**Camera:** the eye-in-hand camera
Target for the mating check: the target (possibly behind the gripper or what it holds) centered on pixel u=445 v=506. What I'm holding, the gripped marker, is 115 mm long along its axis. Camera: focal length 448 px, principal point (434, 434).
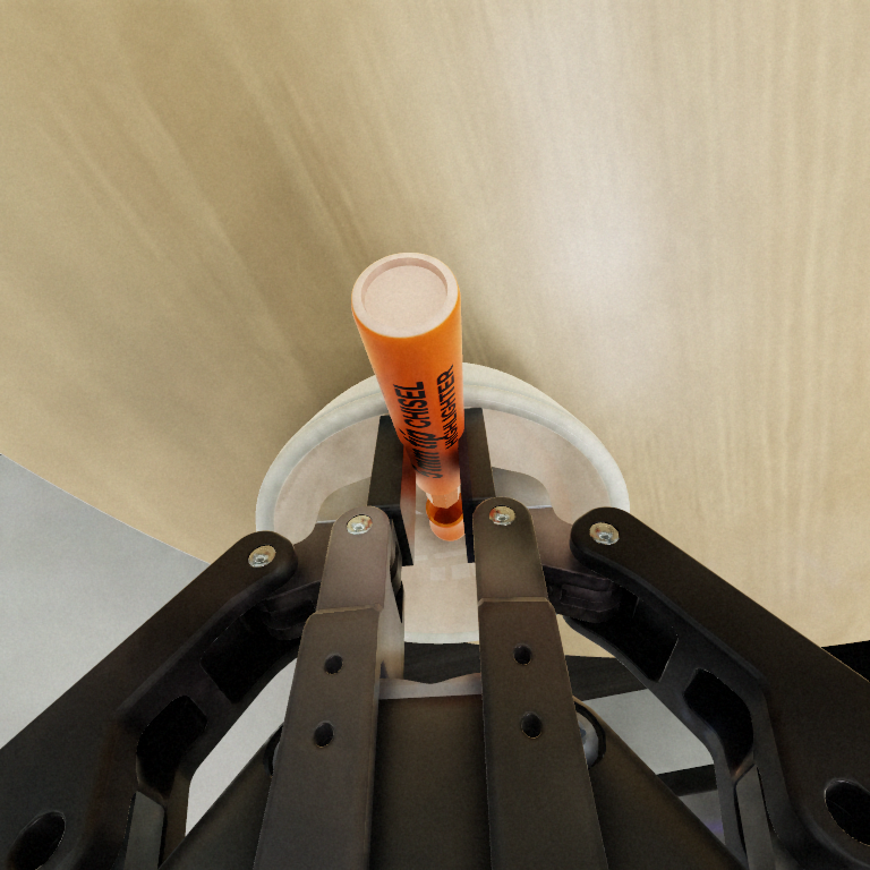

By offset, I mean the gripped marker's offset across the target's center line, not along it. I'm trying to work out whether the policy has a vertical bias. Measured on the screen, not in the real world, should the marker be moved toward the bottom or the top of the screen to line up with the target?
Bottom

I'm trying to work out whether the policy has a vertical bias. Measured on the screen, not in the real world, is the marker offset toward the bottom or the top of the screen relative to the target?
Top

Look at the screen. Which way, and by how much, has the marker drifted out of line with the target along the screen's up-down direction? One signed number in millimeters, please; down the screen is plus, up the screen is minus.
-1.9 mm
